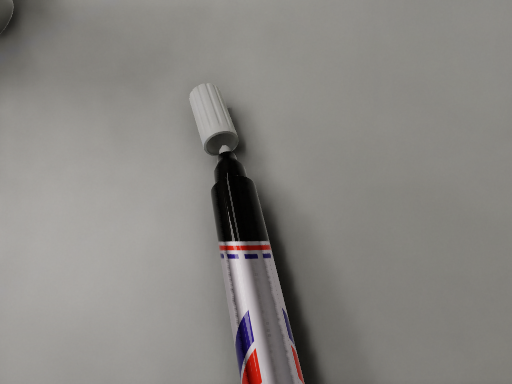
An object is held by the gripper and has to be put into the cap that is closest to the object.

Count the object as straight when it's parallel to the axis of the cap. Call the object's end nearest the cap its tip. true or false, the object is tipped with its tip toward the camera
false

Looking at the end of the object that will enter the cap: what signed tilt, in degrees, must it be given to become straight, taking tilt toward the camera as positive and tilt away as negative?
5°

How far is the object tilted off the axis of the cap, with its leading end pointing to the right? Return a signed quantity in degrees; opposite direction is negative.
5

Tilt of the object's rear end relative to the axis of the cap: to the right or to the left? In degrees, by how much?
5 deg left

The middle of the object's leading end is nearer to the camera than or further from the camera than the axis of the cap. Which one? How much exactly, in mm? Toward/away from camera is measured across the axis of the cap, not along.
3 mm nearer

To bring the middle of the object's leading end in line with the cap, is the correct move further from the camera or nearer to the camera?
Further

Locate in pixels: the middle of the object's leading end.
(224, 145)

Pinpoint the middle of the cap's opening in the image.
(221, 144)

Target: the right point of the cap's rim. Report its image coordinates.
(236, 139)

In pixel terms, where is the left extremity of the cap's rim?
(206, 149)

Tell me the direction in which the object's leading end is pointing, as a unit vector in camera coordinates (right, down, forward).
[-0.19, -0.76, 0.62]

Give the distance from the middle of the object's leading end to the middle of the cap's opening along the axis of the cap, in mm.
3

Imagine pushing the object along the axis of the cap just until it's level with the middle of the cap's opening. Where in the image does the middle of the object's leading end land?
(221, 139)

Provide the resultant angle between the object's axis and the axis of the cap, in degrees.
7
